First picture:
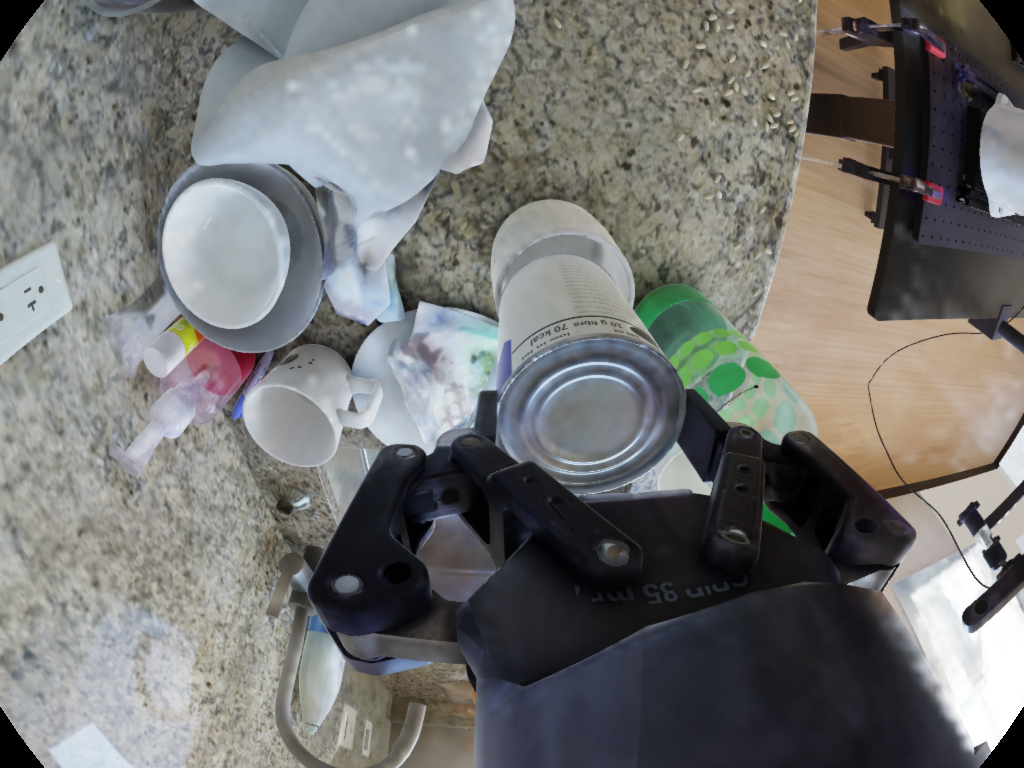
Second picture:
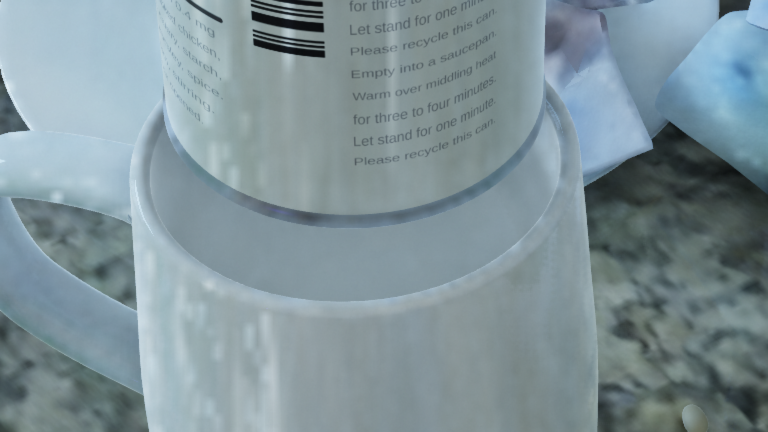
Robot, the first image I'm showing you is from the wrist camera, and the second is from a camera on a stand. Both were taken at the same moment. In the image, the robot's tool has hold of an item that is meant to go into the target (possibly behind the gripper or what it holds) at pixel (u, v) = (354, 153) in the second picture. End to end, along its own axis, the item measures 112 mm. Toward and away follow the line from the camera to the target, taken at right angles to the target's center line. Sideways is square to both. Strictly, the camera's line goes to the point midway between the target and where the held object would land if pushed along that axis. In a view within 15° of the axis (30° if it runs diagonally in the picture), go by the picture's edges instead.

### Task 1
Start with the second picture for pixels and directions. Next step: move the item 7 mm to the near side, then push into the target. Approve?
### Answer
Yes. It's already straight, so go ahead.

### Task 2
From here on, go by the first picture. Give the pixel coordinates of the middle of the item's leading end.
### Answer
[560, 311]

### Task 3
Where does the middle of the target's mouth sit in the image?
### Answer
[566, 298]

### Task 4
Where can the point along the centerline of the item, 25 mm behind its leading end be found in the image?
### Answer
[565, 329]

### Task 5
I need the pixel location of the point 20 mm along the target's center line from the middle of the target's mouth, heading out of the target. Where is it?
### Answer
[571, 311]

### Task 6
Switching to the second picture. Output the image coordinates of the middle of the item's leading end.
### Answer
[354, 97]

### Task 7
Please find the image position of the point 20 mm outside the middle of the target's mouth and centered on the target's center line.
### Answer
[348, 75]

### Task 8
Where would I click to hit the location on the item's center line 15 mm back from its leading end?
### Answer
[352, 38]

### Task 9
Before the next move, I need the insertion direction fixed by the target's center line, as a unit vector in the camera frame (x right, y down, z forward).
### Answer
[0.05, 0.73, 0.68]

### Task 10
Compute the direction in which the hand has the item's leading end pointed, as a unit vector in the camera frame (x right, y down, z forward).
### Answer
[0.02, 0.72, 0.69]

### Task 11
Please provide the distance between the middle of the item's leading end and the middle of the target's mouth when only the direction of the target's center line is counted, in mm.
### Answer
8 mm

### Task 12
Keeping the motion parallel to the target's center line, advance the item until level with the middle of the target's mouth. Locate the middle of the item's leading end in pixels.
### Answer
[357, 129]

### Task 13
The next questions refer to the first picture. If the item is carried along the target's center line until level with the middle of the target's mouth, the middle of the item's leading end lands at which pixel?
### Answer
[558, 306]
